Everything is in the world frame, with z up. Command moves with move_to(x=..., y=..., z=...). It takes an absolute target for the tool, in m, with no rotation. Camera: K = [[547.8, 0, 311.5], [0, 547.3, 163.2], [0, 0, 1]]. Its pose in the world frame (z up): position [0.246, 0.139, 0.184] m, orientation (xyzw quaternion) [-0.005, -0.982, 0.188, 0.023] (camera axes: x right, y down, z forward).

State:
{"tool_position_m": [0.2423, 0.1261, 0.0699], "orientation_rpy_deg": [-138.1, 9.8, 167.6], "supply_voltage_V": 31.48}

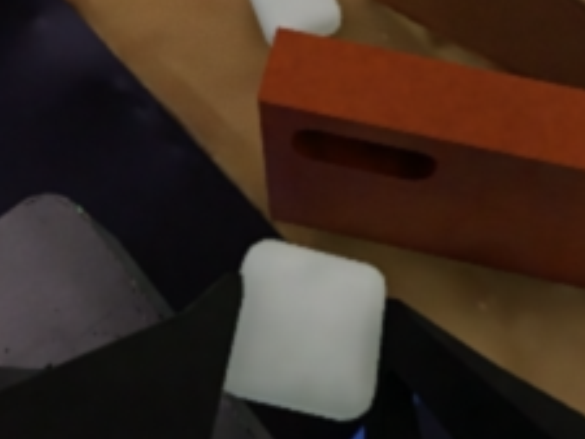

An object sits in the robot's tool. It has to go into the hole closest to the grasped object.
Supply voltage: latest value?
31.48 V

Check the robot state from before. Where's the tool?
[0.2423, 0.1261, 0.0699]
